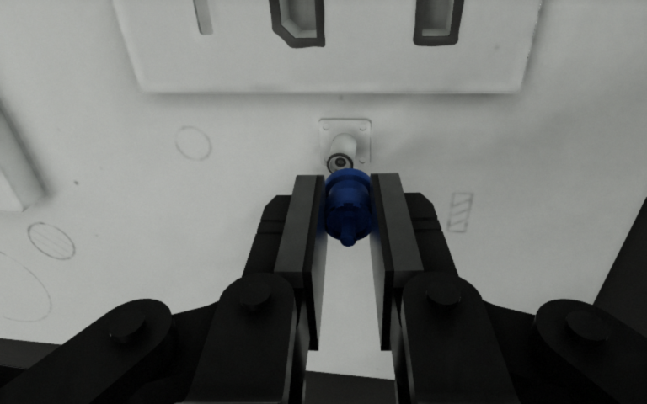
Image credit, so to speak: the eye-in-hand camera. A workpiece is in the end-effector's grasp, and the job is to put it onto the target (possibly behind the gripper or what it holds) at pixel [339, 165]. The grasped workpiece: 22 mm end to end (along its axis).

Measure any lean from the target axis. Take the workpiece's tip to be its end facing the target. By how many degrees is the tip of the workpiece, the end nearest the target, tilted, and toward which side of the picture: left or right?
6° to the left

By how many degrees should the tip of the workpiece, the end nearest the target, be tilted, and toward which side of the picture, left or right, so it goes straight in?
6° to the right

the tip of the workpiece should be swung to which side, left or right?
right

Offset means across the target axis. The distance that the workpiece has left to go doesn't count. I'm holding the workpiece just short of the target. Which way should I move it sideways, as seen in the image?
Left.

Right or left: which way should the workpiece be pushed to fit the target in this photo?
It should be pushed to the left.

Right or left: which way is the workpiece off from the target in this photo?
It's off to the right.
